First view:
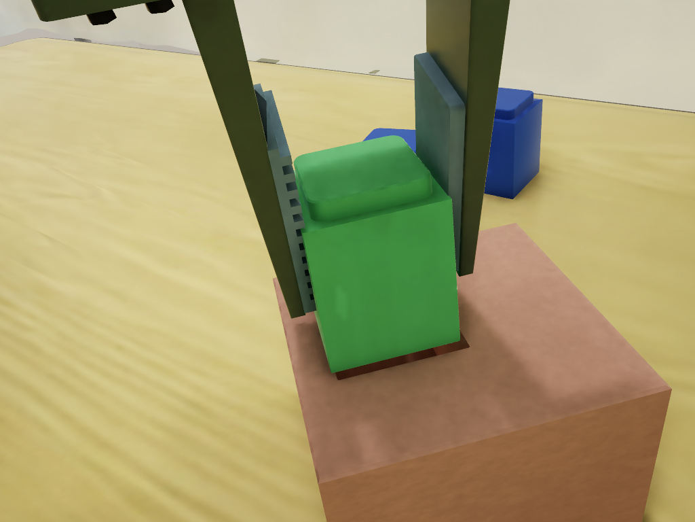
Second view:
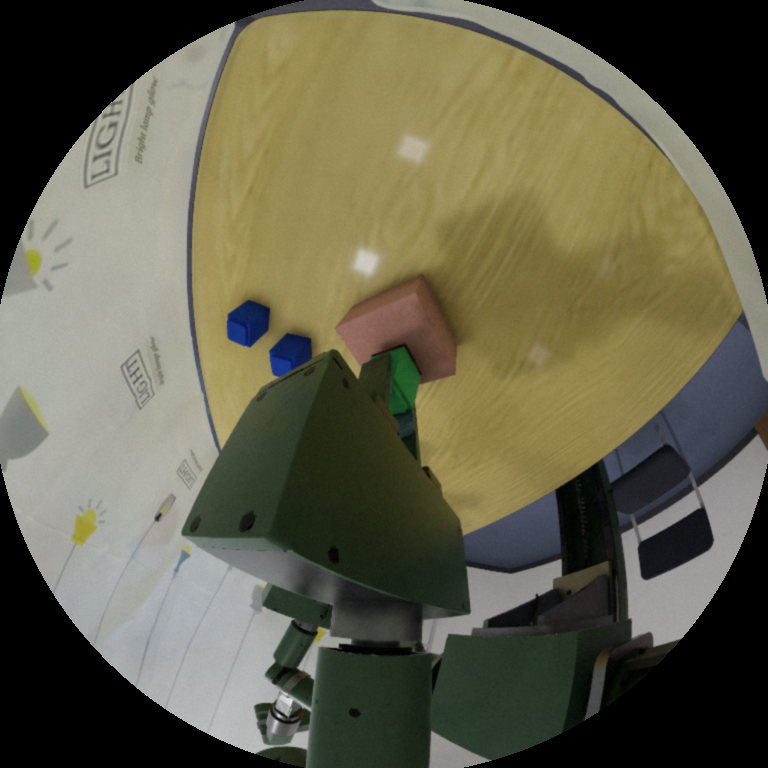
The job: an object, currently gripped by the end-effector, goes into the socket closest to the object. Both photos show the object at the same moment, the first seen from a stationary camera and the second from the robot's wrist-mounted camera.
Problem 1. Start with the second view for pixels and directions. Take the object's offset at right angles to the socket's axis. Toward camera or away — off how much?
1.7 mm away from the camera.
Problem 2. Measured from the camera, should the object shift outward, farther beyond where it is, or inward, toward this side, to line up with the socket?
Inward
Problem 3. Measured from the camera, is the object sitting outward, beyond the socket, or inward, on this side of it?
Outward
